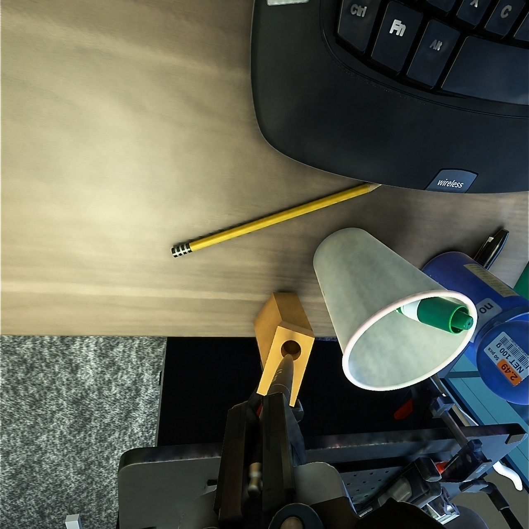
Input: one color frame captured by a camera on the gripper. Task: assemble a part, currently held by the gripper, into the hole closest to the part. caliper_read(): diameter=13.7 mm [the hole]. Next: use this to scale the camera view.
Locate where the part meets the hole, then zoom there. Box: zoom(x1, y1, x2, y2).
zoom(240, 300, 340, 400)
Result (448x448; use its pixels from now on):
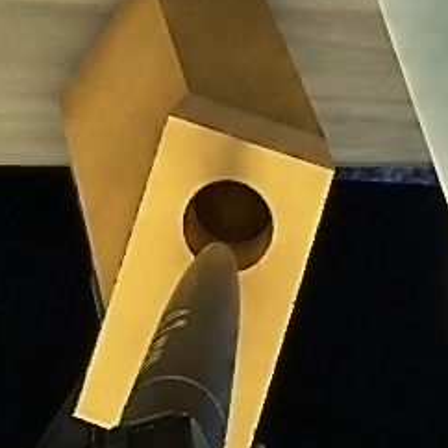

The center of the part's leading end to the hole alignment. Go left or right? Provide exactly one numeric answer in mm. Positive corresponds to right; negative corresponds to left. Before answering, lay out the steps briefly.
Leading end at (217, 259), hole at (227, 226)
Gap along the axis ≈ 1.3 mm
Pushed straight in, it lands at (217, 258)
Its miss has a component of 10.1 px left
Scale that way ≈ 6.62 px/mm
Offset = 10.1 / 6.62 = 1.5 mm
=> +1.5

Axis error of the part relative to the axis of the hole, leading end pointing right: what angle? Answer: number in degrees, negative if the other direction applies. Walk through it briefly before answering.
Leading end at (217, 259)
50 mm back along its center line: (190, 365)
If it were straight, that would be at (197, 339)
The difference has a component of 7.6 px left
At about 8.69 px/mm, that's 7.6 / 8.69 = 0.9 mm
Its back end leans asin(0.9 / 50) = 1° that way, so its leading end points right
=> +1

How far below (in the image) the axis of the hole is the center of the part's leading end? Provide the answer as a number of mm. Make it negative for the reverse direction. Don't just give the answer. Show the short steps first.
Leading end at (217, 259), hole at (227, 226)
Gap along the axis ≈ 1.3 mm
Pushed straight in, it lands at (217, 258)
Its miss has a component of 32.0 px down in the image
Scale that way ≈ 6.77 px/mm
Offset = 32.0 / 6.77 = 4.7 mm
=> +4.7

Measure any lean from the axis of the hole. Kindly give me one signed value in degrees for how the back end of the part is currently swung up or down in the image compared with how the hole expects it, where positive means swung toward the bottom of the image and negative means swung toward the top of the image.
+3°

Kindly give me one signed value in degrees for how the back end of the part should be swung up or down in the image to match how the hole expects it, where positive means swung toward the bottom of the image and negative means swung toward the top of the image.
-3°
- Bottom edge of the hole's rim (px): (228, 272)
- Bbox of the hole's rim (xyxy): [182, 180, 273, 272]
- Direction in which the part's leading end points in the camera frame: [0.14, 0.05, 0.99]
